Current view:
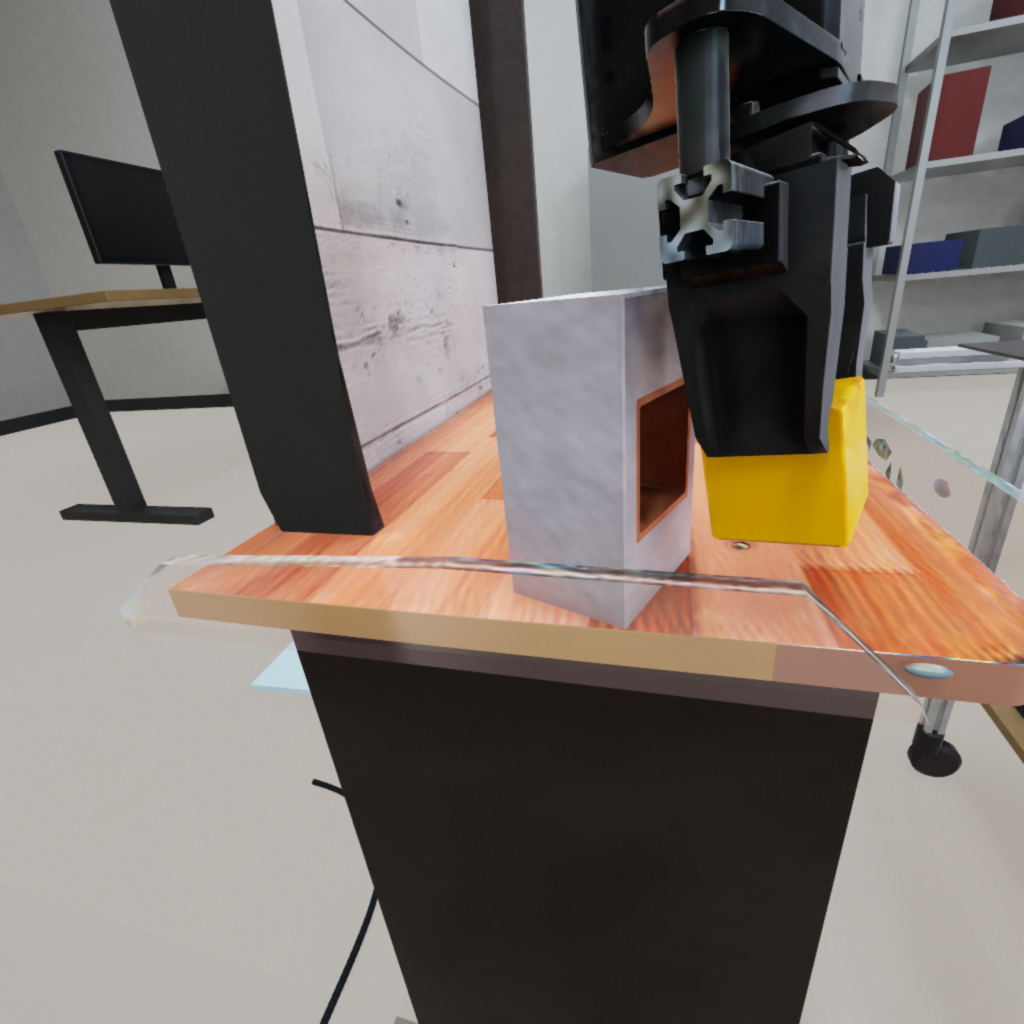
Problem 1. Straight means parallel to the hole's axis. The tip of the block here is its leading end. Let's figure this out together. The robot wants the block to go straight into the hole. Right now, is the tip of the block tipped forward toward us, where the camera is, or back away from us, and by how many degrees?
Back away from us, 4 degrees.
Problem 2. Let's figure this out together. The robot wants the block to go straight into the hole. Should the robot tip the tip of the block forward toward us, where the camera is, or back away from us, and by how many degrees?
Forward toward us, 4 degrees.
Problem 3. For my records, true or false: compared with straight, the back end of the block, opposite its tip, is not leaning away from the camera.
True
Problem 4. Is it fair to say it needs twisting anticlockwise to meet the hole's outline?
No
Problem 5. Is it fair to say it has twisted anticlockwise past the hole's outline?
Yes
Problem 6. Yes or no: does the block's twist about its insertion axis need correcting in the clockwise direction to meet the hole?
Yes
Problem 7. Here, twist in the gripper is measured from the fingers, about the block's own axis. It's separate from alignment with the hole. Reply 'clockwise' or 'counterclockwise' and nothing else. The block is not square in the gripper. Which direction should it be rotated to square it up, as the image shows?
clockwise
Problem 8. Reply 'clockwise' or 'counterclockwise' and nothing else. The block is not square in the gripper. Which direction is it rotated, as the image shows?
counterclockwise
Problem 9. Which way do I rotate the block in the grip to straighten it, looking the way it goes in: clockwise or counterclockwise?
clockwise
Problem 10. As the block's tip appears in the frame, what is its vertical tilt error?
Tip tilted down
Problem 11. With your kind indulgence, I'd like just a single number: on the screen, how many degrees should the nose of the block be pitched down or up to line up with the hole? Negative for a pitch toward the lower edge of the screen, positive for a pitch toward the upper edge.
+9°
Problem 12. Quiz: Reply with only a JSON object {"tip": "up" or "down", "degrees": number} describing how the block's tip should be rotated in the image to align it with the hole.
{"tip": "up", "degrees": 9}
